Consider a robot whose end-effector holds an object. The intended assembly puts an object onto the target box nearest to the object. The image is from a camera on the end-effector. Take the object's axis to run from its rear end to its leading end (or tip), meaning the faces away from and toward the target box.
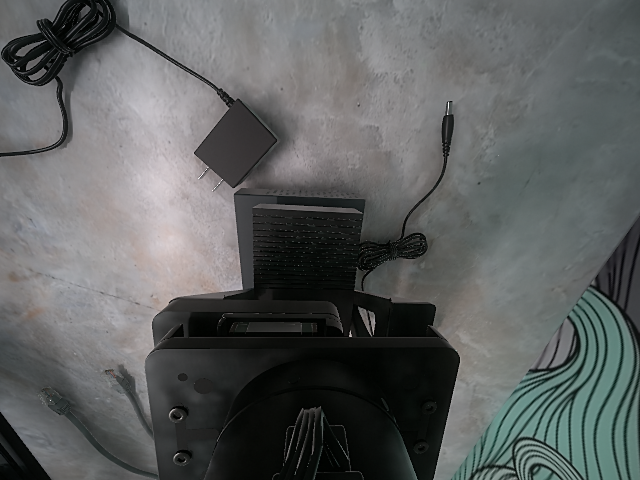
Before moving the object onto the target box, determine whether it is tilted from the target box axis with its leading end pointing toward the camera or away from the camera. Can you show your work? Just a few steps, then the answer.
If it were straight, the object would be seen about 38° from end-on
It's seen about 29° from end-on
Its rear end leans 38 - 29 = 9° toward the camera, so its leading end points away from the camera
So: Away
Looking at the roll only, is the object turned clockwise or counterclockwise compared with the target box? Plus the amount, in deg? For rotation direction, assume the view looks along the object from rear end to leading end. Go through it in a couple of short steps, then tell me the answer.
Across its leading end, its midline runs from (260, 293) to (345, 295)
Matched to the target box, that would run from (260, 294) to (345, 294)
So it's rolled about 1° clockwise
So: Clockwise, 1°
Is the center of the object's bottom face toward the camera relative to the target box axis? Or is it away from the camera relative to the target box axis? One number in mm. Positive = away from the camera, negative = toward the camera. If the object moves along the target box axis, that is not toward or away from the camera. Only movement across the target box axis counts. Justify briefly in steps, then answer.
Leading end at (303, 294), target box at (299, 284)
Gap along the axis ≈ 22.5 mm
Pushed straight on, it lands at (303, 278)
Its miss has a component of 5.7 px toward the camera
Scale that way ≈ 0.94 px/mm
Offset = 5.7 / 0.94 = 6.1 mm
So: -6.1
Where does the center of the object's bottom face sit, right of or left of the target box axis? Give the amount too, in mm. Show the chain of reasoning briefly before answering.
Leading end at (303, 294), target box at (299, 284)
Gap along the axis ≈ 22.5 mm
Pushed straight on, it lands at (303, 278)
Its miss has a component of 4.6 px right
Scale that way ≈ 1.12 px/mm
Offset = 4.6 / 1.12 = 4.1 mm
So: Right, 4.1 mm
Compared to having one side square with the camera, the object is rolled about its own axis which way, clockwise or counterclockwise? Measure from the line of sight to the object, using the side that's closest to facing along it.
Clockwise
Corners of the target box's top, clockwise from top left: (232, 193), (366, 199), (345, 346), (248, 348)
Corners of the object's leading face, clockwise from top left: (260, 203), (353, 208), (338, 366), (261, 367)
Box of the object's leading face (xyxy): [260, 203, 353, 367]
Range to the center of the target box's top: 20.4 cm
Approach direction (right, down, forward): [-0.06, -0.40, 0.91]
